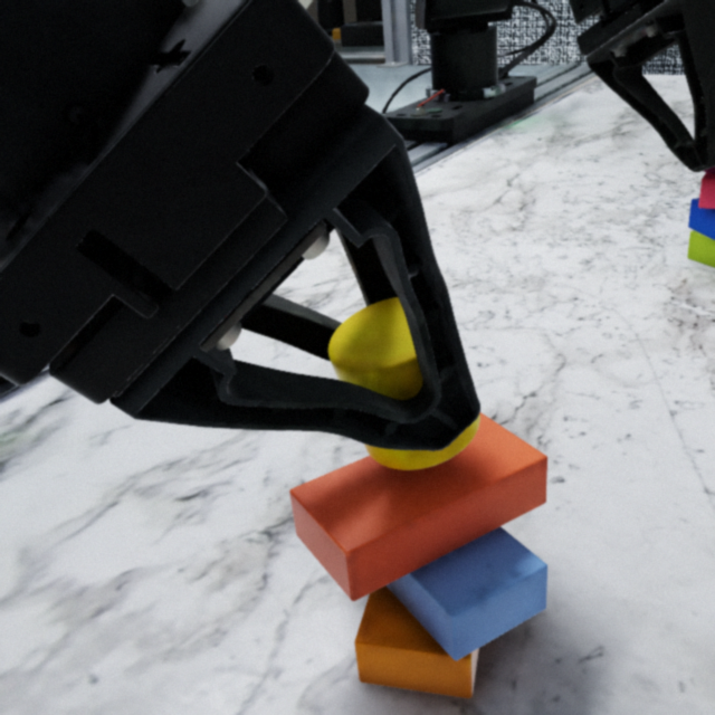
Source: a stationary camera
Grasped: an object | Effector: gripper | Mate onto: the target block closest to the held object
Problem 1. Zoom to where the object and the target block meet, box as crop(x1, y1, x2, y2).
crop(190, 200, 600, 610)
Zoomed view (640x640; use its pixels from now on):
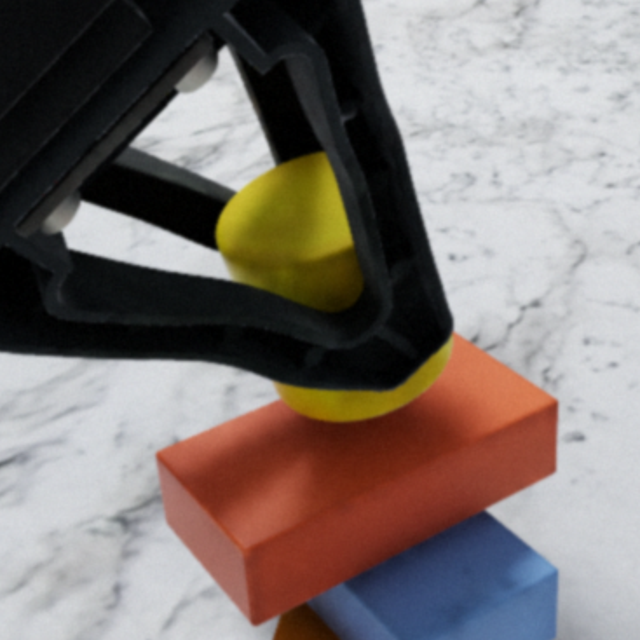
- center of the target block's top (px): (358,425)
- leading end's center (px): (362,358)
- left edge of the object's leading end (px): (273,377)
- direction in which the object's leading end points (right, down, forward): [0.30, 0.79, 0.54]
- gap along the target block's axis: 9.9 mm
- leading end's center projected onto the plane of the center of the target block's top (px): (365,408)
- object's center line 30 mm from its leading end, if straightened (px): (352,190)
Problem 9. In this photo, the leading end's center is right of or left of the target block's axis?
right
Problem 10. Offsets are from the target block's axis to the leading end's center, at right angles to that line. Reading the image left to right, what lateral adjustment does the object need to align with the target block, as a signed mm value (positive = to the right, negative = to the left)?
-1.4 mm
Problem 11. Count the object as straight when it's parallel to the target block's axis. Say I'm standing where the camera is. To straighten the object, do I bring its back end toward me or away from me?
Away
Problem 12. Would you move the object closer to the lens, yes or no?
Yes
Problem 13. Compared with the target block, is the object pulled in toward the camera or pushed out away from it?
Pushed out
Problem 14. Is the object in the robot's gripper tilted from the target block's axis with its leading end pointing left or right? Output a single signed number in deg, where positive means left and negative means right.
-12
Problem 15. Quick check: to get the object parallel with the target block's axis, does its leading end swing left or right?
left
